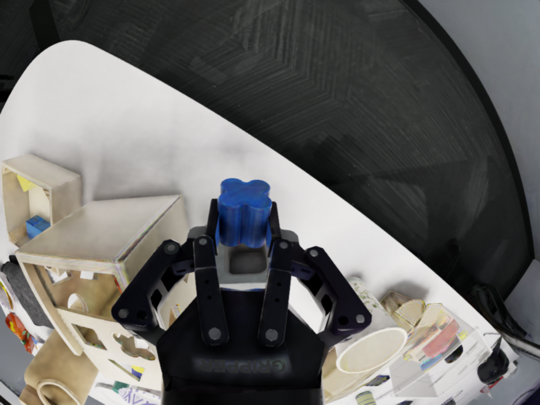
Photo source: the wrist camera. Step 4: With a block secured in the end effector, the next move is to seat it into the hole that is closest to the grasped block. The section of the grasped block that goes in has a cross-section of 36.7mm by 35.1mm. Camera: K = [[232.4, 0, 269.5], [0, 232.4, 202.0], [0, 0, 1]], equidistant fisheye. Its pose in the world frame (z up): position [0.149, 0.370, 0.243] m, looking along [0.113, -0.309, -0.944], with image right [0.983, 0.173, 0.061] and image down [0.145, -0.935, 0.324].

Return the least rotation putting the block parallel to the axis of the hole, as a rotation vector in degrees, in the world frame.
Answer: [7, -2, 7]

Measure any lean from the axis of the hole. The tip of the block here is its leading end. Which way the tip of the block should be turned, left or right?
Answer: It should be turned to the right.

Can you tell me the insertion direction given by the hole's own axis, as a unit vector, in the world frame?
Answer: [0.19, -0.88, -0.43]

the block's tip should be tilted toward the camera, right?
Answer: no

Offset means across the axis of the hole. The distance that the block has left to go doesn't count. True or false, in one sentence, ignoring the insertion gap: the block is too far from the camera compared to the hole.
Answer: True, it is too far from the camera.

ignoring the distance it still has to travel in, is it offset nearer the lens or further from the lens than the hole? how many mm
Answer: further from the lens, 2.1 mm

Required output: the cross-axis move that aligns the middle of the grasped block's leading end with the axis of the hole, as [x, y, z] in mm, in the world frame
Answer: [0.2, -0.9, 1.9]

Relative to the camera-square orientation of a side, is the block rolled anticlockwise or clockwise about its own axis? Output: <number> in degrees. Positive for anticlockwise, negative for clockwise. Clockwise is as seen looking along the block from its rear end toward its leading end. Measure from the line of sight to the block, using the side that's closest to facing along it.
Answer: 1

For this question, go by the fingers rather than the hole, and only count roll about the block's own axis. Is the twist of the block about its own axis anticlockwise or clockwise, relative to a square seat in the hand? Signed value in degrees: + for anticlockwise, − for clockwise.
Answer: -1
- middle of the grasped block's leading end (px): (242, 231)
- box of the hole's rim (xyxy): [225, 240, 267, 274]
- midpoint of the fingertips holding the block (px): (243, 207)
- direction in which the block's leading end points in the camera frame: [-0.12, 0.78, 0.61]
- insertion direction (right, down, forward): [0.01, 0.71, 0.70]
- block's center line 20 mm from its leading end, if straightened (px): (239, 215)
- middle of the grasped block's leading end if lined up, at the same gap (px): (242, 234)
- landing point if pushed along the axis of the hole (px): (246, 254)
